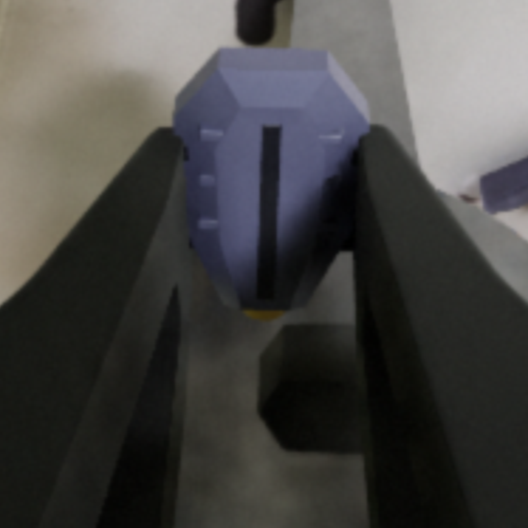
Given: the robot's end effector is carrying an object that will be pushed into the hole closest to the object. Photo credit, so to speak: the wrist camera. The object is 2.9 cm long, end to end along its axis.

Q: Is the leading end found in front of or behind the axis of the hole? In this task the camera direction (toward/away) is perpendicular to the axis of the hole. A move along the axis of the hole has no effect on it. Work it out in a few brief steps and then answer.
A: Leading end at (264, 304), hole at (358, 386)
Gap along the axis ≈ 17.1 mm
Pushed straight in, it lands at (261, 385)
Its miss has a component of 10.0 px toward the viewer
Scale that way ≈ 8.37 px/mm
Offset = 10.0 / 8.37 = 1.2 mm
Final answer: In front
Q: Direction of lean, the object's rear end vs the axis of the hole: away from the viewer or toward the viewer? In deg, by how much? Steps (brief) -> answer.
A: If it were straight, the object would be seen about 31° from end-on
It's seen about 49° from end-on
Its rear end leans 49 - 31 = 18° away from the viewer, so its leading end points toward the viewer
Final answer: Away, 18 degrees
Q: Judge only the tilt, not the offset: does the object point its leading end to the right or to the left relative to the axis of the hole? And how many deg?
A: Right, 2 degrees
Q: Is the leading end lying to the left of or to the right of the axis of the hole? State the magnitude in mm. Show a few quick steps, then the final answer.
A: Leading end at (264, 304), hole at (358, 386)
Gap along the axis ≈ 17.1 mm
Pushed straight in, it lands at (261, 385)
Its miss has a component of 96.8 px to the left
Scale that way ≈ 8.97 px/mm
Offset = 96.8 / 8.97 = 10.8 mm
Final answer: Left, 10.8 mm
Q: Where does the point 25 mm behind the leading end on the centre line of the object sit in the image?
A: (272, 93)
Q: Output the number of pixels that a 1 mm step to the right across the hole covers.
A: 9.0
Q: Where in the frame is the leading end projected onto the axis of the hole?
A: (371, 305)
